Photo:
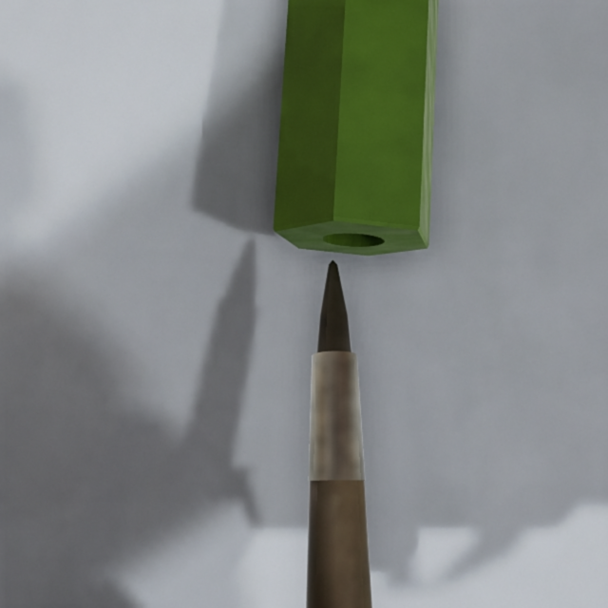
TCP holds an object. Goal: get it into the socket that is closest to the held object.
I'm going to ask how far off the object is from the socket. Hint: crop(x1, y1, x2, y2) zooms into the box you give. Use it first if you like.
crop(240, 150, 500, 410)
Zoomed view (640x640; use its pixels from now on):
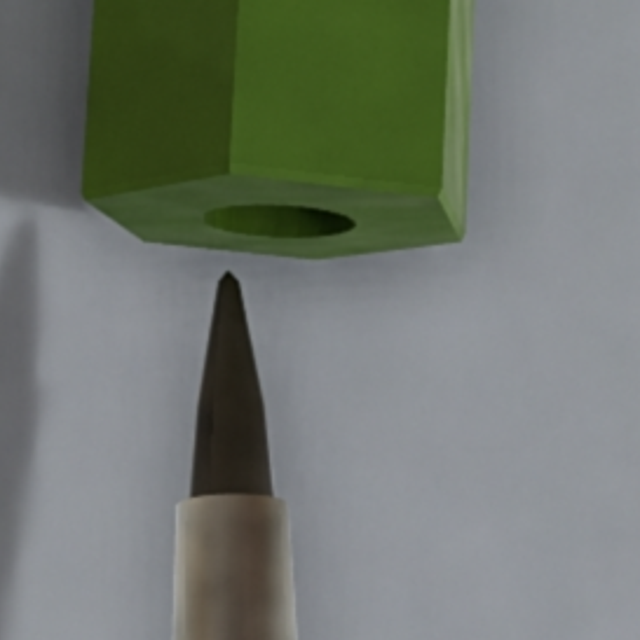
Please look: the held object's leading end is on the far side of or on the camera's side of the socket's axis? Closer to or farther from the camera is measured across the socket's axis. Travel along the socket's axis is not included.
far side
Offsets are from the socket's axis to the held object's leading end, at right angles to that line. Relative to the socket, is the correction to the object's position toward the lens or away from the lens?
Toward the lens
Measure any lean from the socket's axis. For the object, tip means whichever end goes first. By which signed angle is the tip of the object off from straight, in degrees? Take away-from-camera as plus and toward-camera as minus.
+9°
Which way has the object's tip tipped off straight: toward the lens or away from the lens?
Away from the lens, by 9°.
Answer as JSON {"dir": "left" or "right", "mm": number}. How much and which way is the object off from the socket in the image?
{"dir": "left", "mm": 3.3}
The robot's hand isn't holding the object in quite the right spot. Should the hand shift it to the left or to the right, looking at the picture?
It should shift it to the right.
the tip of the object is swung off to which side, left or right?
left
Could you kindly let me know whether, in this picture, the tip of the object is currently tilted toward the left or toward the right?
The tip is tilted toward the left.
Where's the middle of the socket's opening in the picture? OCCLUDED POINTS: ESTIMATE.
x=278, y=221
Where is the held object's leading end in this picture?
x=227, y=269
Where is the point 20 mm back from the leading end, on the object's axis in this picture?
x=233, y=552
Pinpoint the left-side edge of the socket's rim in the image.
x=200, y=218
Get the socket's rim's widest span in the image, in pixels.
154 px
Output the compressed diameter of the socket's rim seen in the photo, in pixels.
33 px
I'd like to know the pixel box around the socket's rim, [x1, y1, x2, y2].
[201, 204, 355, 237]
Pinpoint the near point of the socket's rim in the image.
x=280, y=204
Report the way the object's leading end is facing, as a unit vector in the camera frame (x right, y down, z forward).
[-0.01, -0.96, 0.27]
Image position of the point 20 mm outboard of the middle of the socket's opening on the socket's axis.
x=262, y=516
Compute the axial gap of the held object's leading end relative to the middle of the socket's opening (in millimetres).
2.8 mm
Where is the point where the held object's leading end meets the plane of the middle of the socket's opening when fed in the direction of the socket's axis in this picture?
x=230, y=230
